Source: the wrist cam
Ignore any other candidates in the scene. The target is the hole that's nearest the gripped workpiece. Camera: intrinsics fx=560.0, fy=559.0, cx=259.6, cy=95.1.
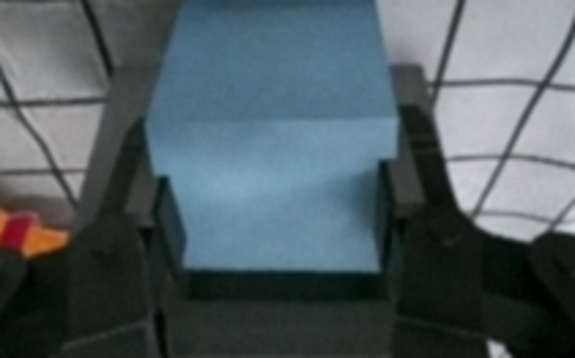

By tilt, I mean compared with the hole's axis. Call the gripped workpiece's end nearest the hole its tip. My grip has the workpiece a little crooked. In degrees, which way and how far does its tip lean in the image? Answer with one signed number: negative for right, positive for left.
-2°
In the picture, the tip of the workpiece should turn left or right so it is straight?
left
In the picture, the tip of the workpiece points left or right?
right
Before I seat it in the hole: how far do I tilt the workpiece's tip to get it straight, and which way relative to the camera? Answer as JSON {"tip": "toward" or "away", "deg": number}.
{"tip": "away", "deg": 8}
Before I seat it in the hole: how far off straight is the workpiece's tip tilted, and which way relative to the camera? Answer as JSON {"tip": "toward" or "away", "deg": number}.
{"tip": "toward", "deg": 8}
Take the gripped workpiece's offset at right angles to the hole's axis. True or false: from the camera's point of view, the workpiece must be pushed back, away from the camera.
False
